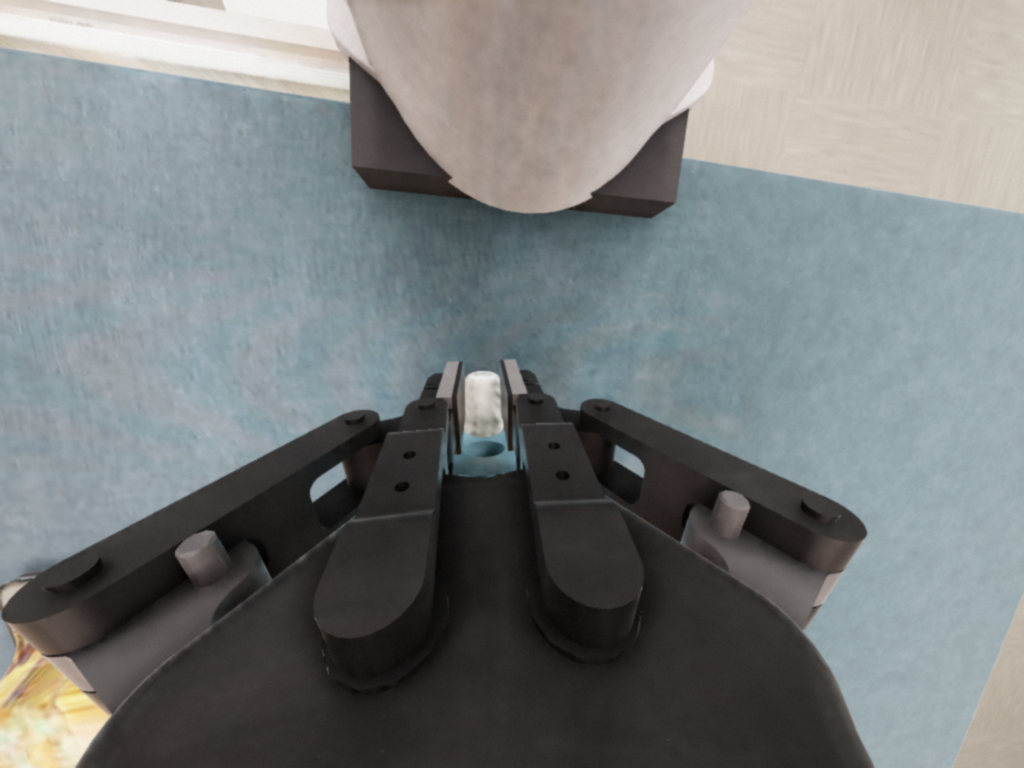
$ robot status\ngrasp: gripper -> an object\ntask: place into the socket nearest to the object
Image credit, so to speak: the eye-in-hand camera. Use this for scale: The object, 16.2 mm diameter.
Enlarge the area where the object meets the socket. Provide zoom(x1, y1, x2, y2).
zoom(400, 340, 550, 490)
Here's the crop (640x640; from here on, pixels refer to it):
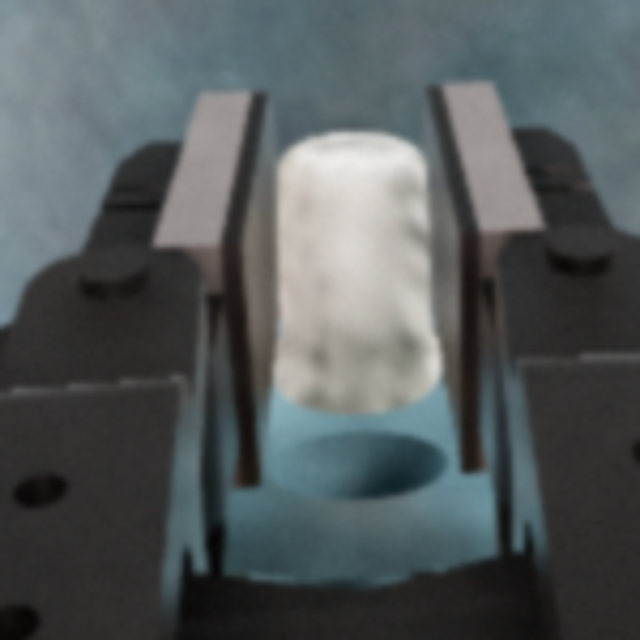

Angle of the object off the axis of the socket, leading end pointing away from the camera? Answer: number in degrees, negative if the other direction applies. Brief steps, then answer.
If it were straight, the object would be seen about 72° from end-on
It's seen about 63° from end-on
Its tail end leans 72 - 63 = 9° towards the camera, so its leading end points away from the camera
Final answer: 9

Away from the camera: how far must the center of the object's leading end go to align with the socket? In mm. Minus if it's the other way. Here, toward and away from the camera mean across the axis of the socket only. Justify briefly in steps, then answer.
Leading end at [357, 375], socket at [359, 463]
Gap along the axis ≈ 9.0 mm
Pushed straight in, it lands at [359, 462]
Its miss has a component of 0.9 px away from the camera
Scale that way ≈ 3.87 px/mm
Offset = 0.9 / 3.87 = 0.2 mm
Final answer: -0.2

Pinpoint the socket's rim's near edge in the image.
[359, 500]

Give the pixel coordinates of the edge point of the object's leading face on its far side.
[356, 338]

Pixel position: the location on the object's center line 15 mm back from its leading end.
[353, 232]

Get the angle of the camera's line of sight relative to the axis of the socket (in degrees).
68

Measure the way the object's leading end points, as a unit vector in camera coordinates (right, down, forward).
[-0.01, 0.94, 0.33]
